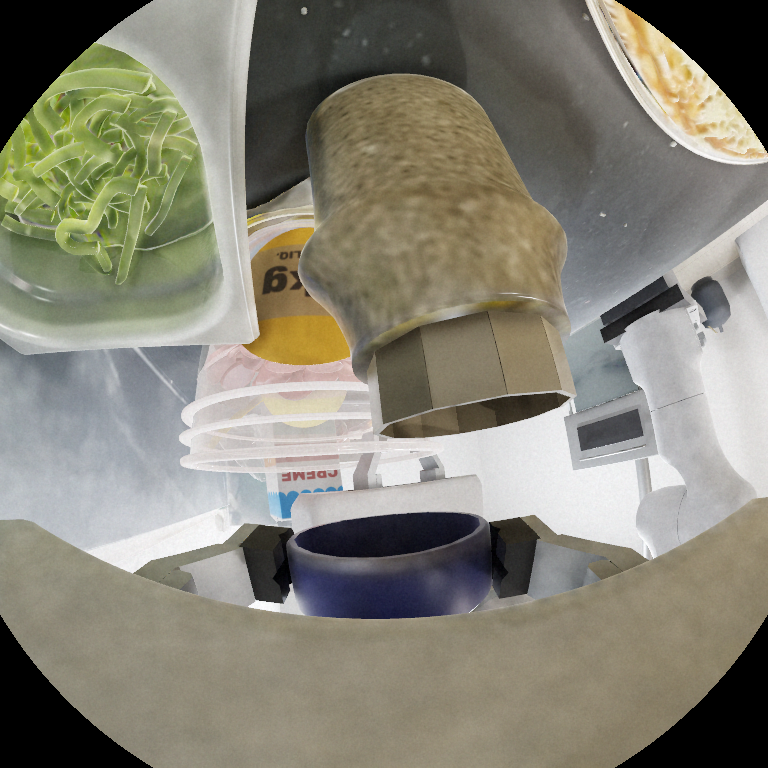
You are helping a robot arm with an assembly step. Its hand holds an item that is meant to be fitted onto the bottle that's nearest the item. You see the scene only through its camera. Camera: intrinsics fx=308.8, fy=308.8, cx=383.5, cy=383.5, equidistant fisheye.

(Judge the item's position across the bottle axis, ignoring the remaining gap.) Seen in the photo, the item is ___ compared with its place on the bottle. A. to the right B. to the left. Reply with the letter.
B
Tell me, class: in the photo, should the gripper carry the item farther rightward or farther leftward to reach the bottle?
It should carry it farther rightward.
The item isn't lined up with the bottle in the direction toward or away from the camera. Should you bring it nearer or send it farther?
Nearer
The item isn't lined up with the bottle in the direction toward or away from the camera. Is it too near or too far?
Too far
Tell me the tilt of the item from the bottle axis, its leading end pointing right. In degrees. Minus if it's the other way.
1
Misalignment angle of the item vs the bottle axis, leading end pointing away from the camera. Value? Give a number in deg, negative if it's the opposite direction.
-2
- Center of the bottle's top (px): (476, 420)
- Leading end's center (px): (387, 529)
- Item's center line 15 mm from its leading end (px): (392, 577)
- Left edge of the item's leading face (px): (294, 532)
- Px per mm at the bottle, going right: 3.9
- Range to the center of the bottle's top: 7.8 cm
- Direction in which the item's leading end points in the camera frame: [-0.10, -0.96, 0.25]
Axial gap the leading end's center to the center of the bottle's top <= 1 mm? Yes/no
No
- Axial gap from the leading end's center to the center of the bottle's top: 26.1 mm
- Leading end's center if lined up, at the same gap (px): (490, 525)
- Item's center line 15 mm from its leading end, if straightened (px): (392, 578)
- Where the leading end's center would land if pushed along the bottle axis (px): (377, 441)
